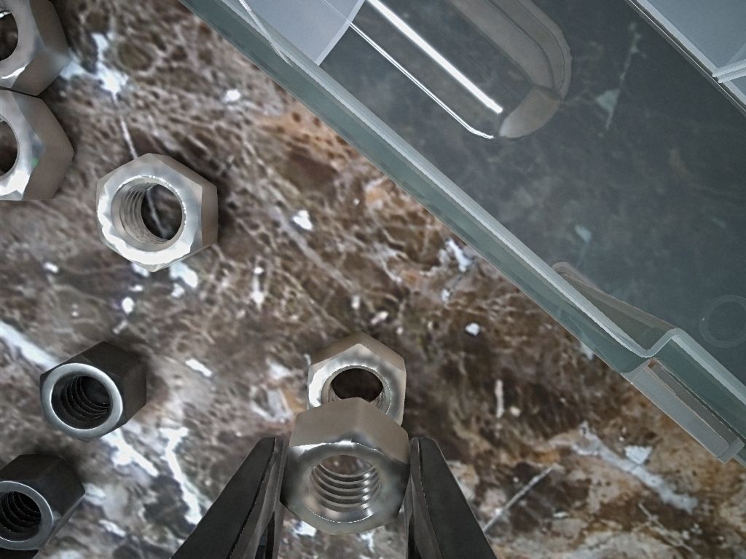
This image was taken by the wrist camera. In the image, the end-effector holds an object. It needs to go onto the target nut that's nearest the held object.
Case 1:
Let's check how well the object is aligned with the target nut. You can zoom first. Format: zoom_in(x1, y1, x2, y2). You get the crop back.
zoom_in(230, 280, 500, 550)
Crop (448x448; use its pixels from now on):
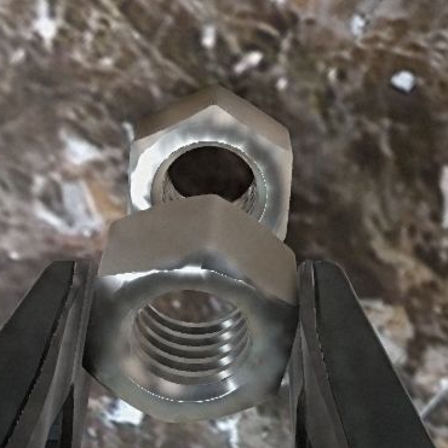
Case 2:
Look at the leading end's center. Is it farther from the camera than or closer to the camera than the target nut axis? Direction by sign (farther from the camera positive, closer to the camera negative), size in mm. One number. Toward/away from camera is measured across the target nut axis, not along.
4.7
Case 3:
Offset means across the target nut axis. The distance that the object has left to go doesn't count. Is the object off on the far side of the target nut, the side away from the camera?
Yes
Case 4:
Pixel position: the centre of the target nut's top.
[208, 195]
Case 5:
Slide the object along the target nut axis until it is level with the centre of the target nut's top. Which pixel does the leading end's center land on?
[200, 224]
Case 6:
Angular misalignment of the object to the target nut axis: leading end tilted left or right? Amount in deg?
1.2 deg left
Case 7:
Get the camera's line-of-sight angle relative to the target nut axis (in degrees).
25.2
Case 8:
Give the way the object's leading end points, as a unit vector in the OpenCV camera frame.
[0.00, -0.36, 0.93]
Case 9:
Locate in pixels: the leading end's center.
[194, 273]
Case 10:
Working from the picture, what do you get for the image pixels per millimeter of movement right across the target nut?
6.9
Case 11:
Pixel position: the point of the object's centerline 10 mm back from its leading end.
[189, 332]
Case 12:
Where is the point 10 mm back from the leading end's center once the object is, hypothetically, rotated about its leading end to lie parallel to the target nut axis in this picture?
[189, 319]
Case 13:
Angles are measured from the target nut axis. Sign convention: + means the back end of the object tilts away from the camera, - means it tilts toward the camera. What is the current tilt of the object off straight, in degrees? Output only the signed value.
+9.9
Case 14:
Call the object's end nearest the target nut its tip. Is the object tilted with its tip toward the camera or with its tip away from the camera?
It's tilted 9.9° with its tip toward the camera.
